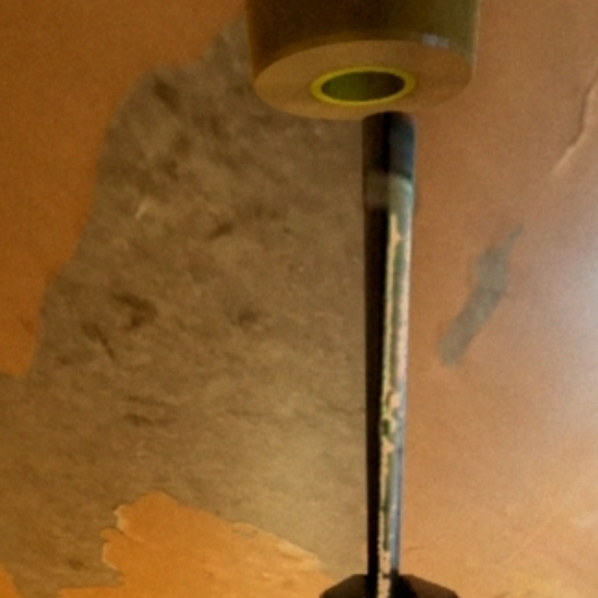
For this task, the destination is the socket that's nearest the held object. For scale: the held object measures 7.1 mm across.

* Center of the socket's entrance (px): x=362, y=87
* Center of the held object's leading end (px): x=388, y=121
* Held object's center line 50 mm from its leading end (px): x=384, y=497
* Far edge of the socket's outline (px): x=363, y=101
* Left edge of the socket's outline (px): x=320, y=90
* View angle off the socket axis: 77 degrees
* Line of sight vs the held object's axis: 76 degrees
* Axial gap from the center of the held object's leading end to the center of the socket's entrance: 4 mm
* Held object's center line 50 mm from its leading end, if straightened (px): x=386, y=494
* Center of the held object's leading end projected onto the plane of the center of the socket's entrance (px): x=389, y=78
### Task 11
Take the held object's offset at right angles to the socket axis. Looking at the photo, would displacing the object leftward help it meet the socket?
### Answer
Yes
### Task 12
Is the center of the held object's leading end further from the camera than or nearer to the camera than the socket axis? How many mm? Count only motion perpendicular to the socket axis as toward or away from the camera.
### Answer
Nearer, 3 mm
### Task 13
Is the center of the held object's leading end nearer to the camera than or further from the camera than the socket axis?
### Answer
Nearer
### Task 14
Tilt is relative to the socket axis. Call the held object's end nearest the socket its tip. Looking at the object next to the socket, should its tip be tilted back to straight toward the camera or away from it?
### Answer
Its tip should be tilted back toward the camera.
